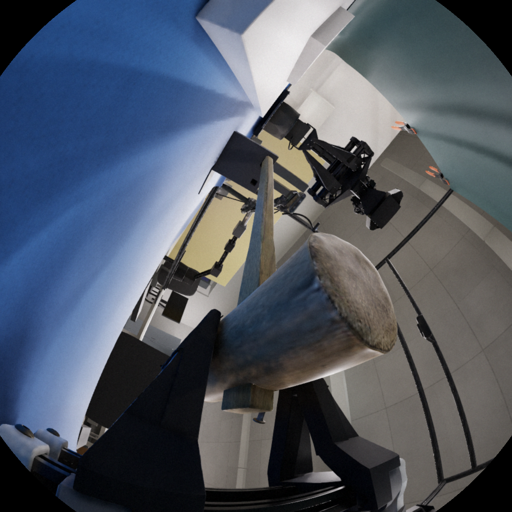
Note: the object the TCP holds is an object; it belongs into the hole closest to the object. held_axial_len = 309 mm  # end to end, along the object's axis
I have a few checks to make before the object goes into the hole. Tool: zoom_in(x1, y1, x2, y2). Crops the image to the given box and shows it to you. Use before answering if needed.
zoom_in(230, 120, 330, 220)
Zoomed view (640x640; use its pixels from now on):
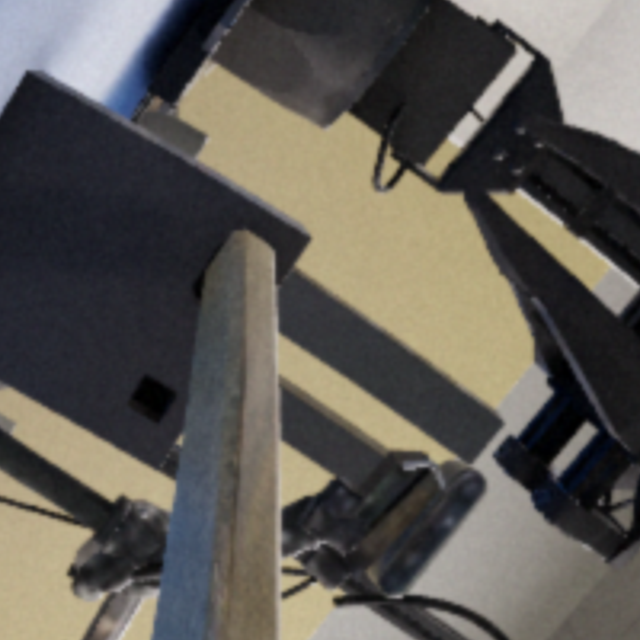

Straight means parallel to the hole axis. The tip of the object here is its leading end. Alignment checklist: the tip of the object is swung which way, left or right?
right

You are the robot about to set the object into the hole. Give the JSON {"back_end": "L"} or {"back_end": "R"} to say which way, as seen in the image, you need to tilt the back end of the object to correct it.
{"back_end": "R"}

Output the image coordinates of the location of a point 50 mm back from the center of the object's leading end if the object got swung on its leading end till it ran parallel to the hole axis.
(246, 299)

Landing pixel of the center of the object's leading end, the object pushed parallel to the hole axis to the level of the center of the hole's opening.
(238, 258)

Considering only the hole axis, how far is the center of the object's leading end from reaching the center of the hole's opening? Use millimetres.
Hard to tell from nearly end-on: roughly 0 to 19 mm. A look from the side would settle it.

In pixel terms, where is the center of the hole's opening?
(227, 282)

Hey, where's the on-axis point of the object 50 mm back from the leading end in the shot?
(234, 337)

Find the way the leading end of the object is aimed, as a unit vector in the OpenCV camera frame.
[0.07, -0.67, 0.74]

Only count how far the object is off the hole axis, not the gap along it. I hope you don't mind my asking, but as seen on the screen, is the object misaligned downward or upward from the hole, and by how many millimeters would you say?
Upward, 5.9 mm

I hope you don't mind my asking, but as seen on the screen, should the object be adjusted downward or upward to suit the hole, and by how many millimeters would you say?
Downward, 5.9 mm

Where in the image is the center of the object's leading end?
(240, 265)

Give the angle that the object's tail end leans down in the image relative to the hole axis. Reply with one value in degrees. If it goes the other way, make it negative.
9

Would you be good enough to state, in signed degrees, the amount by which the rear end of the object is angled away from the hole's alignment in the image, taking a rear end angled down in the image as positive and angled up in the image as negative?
+9°

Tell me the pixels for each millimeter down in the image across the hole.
4.0
